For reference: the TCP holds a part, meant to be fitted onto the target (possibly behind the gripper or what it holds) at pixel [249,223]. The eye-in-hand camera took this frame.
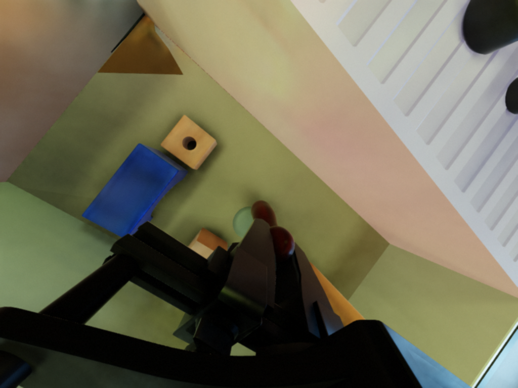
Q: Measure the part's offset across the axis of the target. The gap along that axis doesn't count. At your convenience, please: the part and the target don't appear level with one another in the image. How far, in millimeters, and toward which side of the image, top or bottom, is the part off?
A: Toward the top, 16.8 mm
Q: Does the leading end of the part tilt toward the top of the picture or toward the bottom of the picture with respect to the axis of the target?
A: Up
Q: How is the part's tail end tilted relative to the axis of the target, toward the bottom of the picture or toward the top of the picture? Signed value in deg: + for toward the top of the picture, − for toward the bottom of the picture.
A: -4.2
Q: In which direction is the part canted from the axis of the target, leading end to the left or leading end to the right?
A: Right
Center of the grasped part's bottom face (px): [260, 208]
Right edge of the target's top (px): [266, 221]
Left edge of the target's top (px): [232, 224]
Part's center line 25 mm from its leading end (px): [264, 218]
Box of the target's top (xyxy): [232, 206, 266, 239]
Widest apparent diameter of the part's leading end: 19 px
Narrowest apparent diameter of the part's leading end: 18 px
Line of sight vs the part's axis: 18.9 deg
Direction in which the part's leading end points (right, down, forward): [-0.14, -0.20, 0.97]
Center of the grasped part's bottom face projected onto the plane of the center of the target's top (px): [257, 206]
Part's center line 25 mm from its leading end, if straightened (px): [267, 215]
